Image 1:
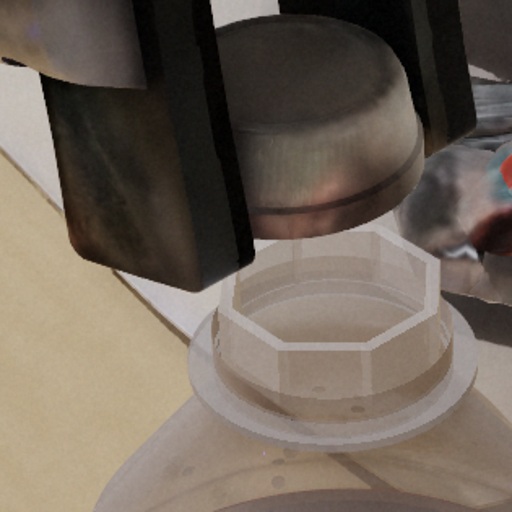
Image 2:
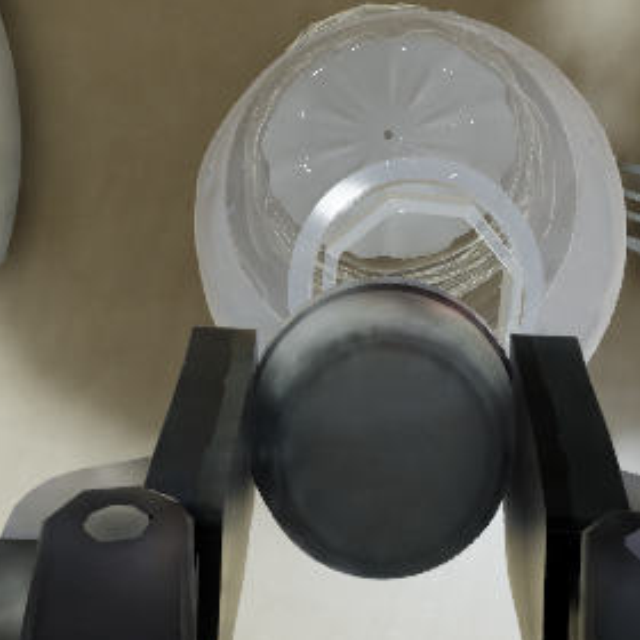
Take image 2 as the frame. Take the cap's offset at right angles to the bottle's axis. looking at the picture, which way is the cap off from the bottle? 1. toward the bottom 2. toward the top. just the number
1

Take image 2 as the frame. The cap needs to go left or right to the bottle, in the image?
Right

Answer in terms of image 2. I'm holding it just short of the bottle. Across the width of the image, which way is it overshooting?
To the left.

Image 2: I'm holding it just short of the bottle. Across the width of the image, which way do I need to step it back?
To the right.
